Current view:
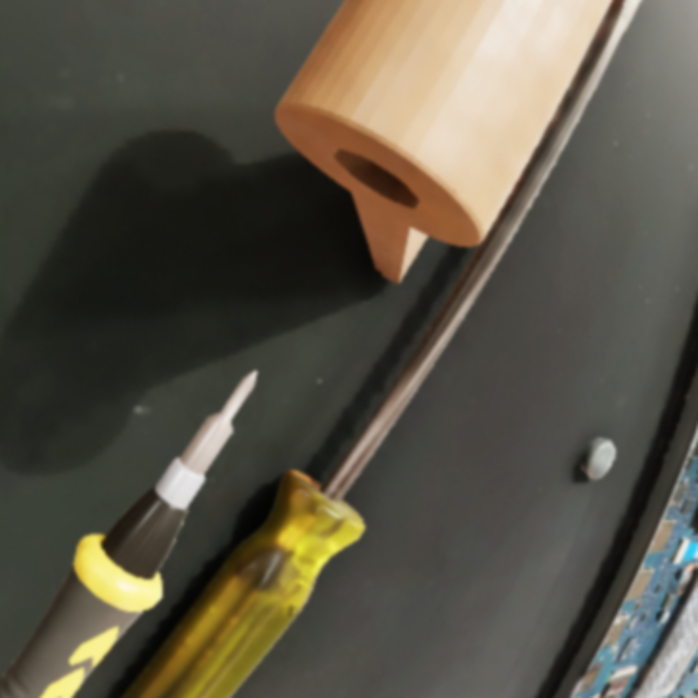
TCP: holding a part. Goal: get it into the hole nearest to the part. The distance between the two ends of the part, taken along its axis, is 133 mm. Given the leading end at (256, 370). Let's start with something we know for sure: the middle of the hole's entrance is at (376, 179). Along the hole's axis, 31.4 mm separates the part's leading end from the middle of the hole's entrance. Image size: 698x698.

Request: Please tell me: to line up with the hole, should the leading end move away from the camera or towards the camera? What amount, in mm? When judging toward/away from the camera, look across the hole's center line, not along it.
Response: 1.8 mm towards

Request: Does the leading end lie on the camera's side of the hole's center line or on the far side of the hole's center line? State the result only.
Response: Far side

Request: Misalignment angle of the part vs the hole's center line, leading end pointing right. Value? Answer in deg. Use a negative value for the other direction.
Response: 1

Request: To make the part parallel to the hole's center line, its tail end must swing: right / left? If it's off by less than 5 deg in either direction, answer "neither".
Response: neither

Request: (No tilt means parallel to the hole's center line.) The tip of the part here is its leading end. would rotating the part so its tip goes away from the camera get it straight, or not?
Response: yes

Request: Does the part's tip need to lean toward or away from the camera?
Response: It needs to lean away from the camera.
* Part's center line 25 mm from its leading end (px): (158, 514)
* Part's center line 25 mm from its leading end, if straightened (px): (159, 516)
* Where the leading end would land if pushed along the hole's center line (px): (375, 181)
